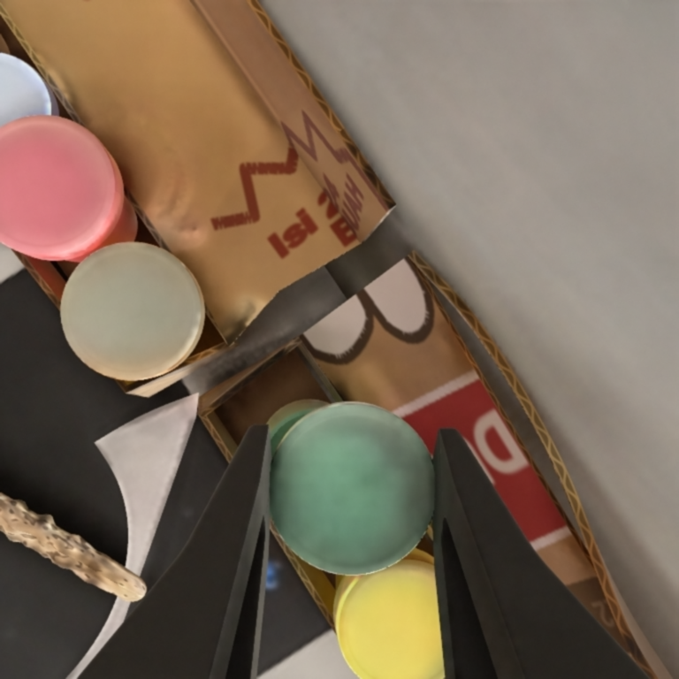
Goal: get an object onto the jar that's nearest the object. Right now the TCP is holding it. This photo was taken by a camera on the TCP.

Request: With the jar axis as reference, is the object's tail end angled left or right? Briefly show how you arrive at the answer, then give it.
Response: Leading end at (350, 481)
10 mm back along its center line: (352, 490)
If it were straight, that would be at (357, 492)
The difference has a component of 4.2 px left
At about 5.63 px/mm, that's 4.2 / 5.63 = 0.7 mm
Its tail end leans asin(0.7 / 10) = 4° that way, so its leading end points right
Answer: left

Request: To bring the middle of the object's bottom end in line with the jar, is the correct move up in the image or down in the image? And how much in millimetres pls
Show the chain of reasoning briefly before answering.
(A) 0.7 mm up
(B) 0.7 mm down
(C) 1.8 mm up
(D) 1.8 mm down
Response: Leading end at (350, 481), jar at (315, 464)
Gap along the axis ≈ 25.9 mm
Pushed straight on, it lands at (337, 461)
Its miss has a component of 3.2 px up in the image
Scale that way ≈ 4.43 px/mm
Offset = 3.2 / 4.43 = 0.7 mm
Answer: B

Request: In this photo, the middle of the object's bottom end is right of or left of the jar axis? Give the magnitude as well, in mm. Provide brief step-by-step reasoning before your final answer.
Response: Leading end at (350, 481), jar at (315, 464)
Gap along the axis ≈ 25.9 mm
Pushed straight on, it lands at (337, 461)
Its miss has a component of 21.3 px right
Scale that way ≈ 4.41 px/mm
Offset = 21.3 / 4.41 = 4.8 mm
Answer: 4.8 mm right

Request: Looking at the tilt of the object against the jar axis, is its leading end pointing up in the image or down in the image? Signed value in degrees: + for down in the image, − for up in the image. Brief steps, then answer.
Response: Leading end at (350, 481)
10 mm back along its center line: (352, 490)
If it were straight, that would be at (357, 492)
The difference has a component of 1.9 px up in the image
At about 5.69 px/mm, that's 1.9 / 5.69 = 0.3 mm
Its tail end leans asin(0.3 / 10) = 2° that way, so its leading end points down in the image
Answer: 2

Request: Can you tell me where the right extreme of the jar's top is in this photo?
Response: (371, 463)

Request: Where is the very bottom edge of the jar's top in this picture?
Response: (315, 521)

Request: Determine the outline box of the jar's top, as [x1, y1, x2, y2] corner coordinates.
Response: [259, 408, 370, 520]

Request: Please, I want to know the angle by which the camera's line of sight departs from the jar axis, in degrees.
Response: 10

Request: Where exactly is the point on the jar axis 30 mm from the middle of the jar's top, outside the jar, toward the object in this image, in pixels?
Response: (326, 490)

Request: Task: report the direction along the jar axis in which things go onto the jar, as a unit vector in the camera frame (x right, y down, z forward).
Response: [-0.10, 0.02, 0.99]

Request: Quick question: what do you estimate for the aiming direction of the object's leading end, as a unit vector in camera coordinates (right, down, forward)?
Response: [-0.03, 0.05, 1.00]

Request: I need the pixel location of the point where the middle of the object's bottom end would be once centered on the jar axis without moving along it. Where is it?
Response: (325, 486)
